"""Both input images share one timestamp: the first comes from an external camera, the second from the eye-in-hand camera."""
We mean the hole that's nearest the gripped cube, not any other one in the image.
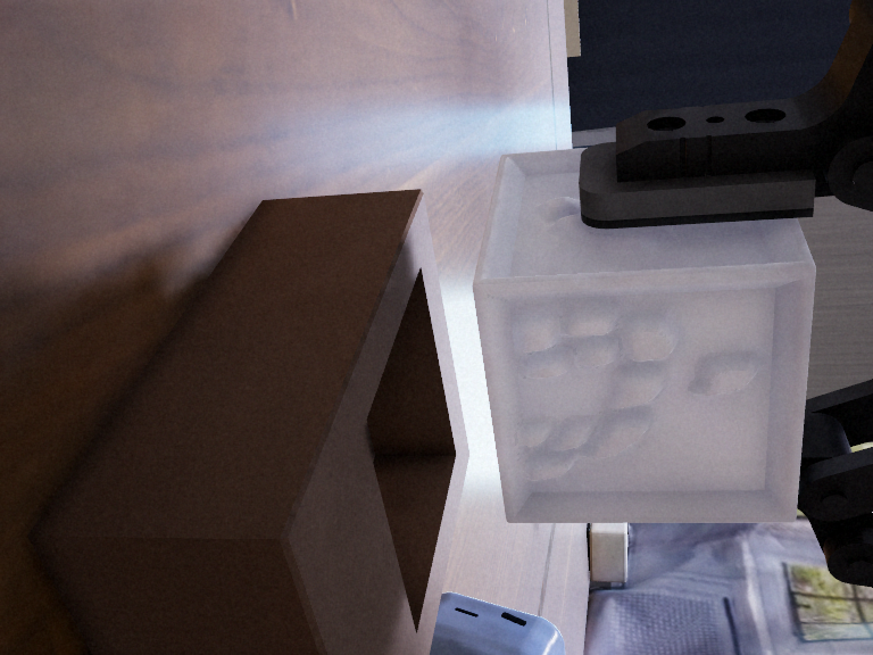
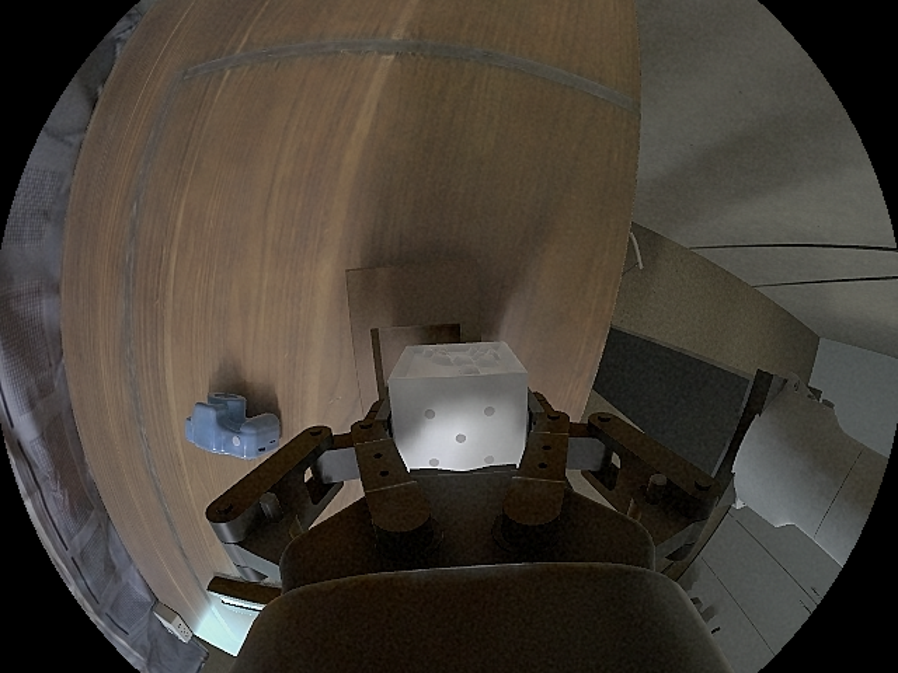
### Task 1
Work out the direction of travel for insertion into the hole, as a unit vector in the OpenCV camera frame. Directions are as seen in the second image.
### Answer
[0.00, -0.19, 0.98]
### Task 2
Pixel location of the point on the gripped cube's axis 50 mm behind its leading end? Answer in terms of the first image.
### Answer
x=767, y=320
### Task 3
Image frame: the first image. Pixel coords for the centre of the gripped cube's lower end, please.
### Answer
x=503, y=331
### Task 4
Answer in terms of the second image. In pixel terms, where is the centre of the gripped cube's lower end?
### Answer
x=457, y=390
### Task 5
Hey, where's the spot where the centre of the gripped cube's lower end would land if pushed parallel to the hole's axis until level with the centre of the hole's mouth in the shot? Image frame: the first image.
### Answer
x=406, y=334
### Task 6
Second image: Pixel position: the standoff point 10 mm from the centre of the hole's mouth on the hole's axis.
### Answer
x=417, y=374
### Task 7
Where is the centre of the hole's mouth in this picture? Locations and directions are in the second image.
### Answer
x=418, y=369
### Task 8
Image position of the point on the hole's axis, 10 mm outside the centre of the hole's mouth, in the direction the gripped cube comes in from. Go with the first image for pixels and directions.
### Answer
x=465, y=442
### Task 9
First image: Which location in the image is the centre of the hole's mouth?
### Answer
x=418, y=443
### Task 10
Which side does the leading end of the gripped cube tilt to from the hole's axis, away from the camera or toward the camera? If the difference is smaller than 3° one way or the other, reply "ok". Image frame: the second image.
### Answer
ok
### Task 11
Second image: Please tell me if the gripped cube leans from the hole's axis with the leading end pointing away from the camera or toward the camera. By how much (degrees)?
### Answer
Toward, 1.4°
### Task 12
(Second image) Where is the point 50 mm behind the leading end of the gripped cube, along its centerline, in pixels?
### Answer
x=460, y=435
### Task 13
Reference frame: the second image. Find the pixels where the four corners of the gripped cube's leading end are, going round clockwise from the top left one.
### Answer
x=405, y=345, x=505, y=341, x=504, y=429, x=414, y=433
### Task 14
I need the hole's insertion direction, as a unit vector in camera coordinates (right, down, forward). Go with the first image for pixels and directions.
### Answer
[-0.97, 0.04, 0.22]
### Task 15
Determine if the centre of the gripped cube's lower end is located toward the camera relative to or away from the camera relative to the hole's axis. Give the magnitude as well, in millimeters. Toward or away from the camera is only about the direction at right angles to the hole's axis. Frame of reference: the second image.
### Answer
Away, 3 mm
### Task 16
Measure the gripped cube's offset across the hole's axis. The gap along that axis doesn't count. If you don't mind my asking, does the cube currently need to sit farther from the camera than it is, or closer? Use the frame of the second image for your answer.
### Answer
closer
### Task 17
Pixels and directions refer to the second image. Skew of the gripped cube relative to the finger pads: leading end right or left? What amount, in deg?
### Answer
0.0°
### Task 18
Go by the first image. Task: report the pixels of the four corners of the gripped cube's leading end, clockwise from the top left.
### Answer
x=500, y=153, x=524, y=362, x=506, y=524, x=471, y=284
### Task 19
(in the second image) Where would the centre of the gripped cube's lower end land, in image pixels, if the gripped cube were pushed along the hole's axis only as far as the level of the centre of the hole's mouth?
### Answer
x=456, y=378
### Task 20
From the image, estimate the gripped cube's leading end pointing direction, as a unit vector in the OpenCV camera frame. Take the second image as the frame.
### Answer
[0.00, -0.21, 0.98]
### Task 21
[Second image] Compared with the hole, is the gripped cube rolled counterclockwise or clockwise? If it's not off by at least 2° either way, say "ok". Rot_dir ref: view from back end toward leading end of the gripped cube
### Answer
ok
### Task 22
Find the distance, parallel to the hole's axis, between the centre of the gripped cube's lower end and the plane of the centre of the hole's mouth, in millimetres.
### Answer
20 mm
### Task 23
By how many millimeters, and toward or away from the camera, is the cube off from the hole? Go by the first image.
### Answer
8 mm toward the camera.
